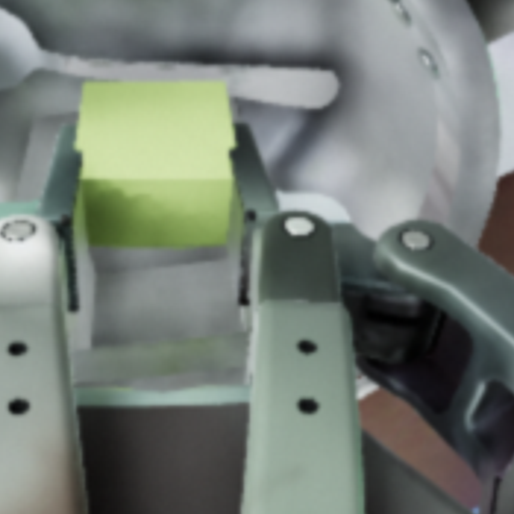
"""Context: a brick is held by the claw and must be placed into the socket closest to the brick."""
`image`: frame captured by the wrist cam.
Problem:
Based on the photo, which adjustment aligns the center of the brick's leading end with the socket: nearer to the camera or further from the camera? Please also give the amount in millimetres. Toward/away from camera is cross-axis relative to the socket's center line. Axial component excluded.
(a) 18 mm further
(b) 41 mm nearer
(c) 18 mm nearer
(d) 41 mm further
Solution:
c
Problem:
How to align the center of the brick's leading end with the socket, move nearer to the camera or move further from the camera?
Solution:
Nearer
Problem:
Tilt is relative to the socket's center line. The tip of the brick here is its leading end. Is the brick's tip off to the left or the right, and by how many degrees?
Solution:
The left, 8.2°
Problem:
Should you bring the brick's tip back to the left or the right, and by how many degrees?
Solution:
The right, 8.2°
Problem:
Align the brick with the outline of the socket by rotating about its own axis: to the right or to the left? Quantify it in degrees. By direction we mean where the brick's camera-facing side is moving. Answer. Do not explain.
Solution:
Right, 1.3 degrees
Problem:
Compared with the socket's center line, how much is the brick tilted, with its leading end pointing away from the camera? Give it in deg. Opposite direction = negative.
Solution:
+6.1
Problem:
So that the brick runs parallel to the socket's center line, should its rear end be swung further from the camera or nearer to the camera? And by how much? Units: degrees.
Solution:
Further, 6.1 degrees
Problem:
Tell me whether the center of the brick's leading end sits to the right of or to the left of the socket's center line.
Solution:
Right
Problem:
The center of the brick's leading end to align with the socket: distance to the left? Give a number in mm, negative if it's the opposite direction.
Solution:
+3
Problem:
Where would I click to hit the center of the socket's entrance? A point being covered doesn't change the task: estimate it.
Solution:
[157, 278]
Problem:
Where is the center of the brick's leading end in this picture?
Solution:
[154, 206]
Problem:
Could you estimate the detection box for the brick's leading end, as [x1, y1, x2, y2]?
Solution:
[90, 165, 219, 251]
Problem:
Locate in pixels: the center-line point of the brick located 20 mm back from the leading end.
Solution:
[155, 139]
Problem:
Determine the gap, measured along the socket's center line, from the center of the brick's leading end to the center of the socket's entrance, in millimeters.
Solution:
5 mm
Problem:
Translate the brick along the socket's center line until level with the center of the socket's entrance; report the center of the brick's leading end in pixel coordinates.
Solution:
[157, 221]
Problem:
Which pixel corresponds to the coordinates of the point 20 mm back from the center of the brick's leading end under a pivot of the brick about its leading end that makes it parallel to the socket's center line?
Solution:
[140, 135]
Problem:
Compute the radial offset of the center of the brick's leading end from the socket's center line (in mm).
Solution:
18 mm
